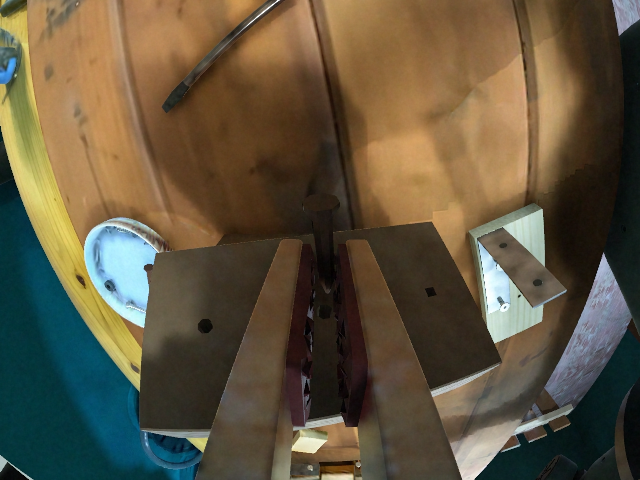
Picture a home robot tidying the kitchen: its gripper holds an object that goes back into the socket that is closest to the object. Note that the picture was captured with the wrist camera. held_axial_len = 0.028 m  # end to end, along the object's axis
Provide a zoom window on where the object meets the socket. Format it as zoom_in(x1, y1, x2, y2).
zoom_in(240, 160, 410, 330)
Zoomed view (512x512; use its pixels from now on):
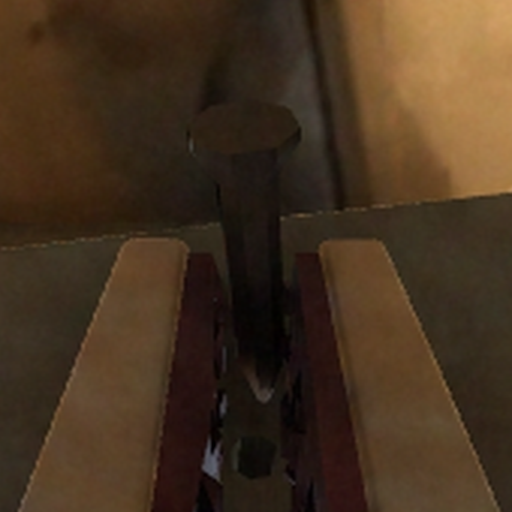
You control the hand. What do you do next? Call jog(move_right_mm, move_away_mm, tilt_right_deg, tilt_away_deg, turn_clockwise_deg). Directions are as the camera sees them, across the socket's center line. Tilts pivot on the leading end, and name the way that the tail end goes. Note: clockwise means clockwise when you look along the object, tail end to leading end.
jog(0.0, 0.0, 9, -13, 0)
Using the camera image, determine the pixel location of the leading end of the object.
[263, 398]
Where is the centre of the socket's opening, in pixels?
[255, 456]
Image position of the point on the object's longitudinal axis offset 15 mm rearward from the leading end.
[253, 266]
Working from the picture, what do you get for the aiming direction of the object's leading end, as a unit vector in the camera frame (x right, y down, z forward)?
[0.07, 0.81, 0.58]
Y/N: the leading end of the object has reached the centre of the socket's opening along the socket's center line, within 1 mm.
no
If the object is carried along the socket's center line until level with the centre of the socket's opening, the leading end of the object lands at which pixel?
[255, 457]
